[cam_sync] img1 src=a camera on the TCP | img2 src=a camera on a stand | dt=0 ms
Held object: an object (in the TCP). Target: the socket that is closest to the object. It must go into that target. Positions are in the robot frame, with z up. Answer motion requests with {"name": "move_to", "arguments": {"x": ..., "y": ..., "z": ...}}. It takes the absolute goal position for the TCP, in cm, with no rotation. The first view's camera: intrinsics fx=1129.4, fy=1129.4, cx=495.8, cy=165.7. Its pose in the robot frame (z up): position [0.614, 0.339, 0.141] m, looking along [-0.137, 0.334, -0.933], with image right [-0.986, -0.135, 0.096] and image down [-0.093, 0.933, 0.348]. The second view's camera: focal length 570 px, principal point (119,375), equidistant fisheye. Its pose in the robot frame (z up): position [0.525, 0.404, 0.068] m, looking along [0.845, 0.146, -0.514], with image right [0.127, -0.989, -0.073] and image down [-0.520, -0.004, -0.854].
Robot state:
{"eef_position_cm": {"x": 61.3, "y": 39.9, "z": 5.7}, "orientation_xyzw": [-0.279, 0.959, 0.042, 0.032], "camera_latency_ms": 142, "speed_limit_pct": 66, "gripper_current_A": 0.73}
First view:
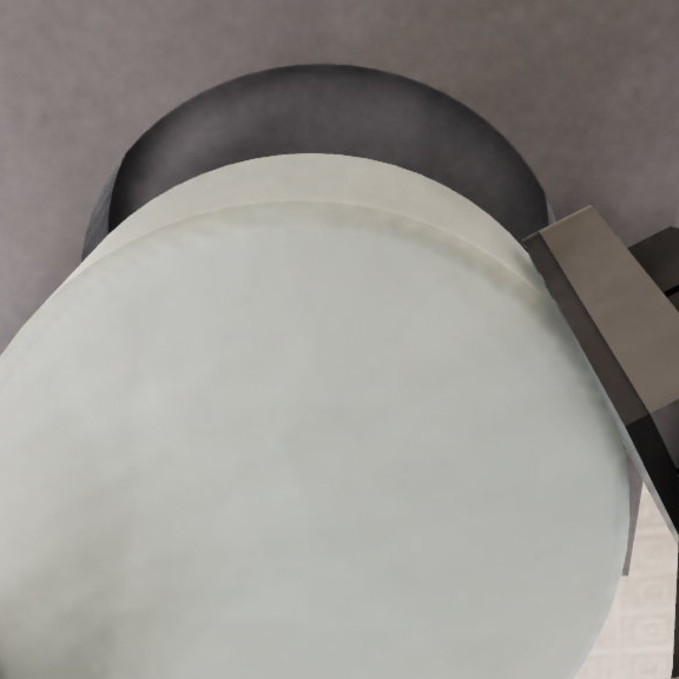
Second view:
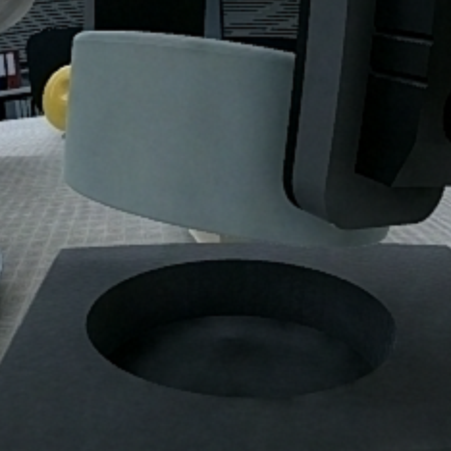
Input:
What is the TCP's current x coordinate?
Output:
61.3

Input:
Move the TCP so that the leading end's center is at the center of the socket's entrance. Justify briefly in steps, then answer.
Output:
Now at {"x": 61.3, "y": 39.9, "z": 5.7}
Move by {"x": 0.0, "y": -0.3, "z": -2.1}
x: 61.3 + 0.0 = 61.3
y: 39.9 - 0.3 = 39.6
z: 5.7 - 2.1 = 3.6
=> {"name": "move_to", "arguments": {"x": 61.3, "y": 39.6, "z": 3.6}}
